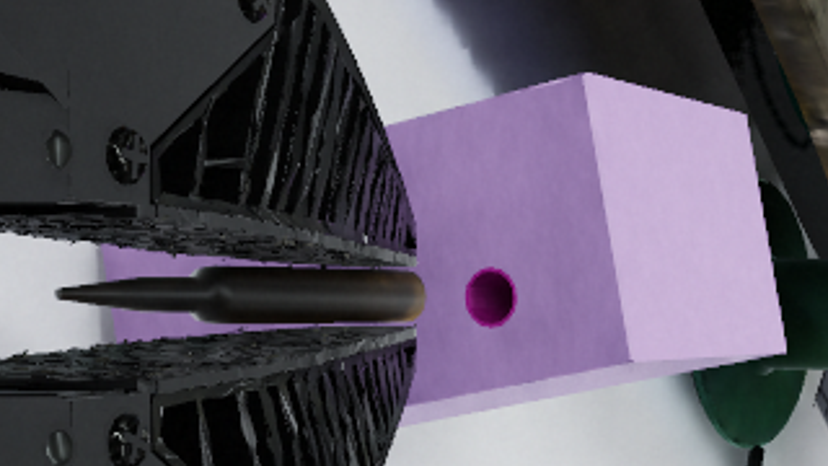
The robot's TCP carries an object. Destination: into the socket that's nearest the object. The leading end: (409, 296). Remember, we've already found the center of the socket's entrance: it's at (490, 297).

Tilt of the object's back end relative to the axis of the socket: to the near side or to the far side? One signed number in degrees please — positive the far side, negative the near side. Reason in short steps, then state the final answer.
Leading end at (409, 296)
30 mm back along its center line: (190, 294)
If it were straight, that would be at (235, 293)
The difference has a component of 50.8 px to the far side
At about 7.28 px/mm, that's 50.8 / 7.28 = 7.0 mm
Its back end leans asin(7.0 / 30) = 13° that way, so its leading end points to the near side
So: 13
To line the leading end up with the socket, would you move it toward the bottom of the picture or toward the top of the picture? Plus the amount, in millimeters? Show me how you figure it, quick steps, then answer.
Leading end at (409, 296), socket at (490, 297)
Gap along the axis ≈ 20.6 mm
Pushed straight in, it lands at (503, 297)
Its miss has a component of 0.4 px toward the top of the picture
Scale that way ≈ 7.15 px/mm
Offset = 0.4 / 7.15 = 0.1 mm
So: Down, 0.1 mm
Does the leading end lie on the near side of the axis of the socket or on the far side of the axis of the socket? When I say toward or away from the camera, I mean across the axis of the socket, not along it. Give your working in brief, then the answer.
Leading end at (409, 296), socket at (490, 297)
Gap along the axis ≈ 20.6 mm
Pushed straight in, it lands at (503, 297)
Its miss has a component of 12.1 px to the near side
Scale that way ≈ 6.15 px/mm
Offset = 12.1 / 6.15 = 2.0 mm
So: Near side
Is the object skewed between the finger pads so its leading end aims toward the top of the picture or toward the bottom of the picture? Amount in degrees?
0°
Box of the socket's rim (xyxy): [468, 271, 513, 324]
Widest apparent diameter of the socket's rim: 53 px
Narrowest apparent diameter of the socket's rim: 45 px
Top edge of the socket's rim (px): (491, 271)
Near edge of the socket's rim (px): (513, 297)
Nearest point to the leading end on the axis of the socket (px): (396, 296)
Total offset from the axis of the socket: 2.0 mm
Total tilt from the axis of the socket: 13°
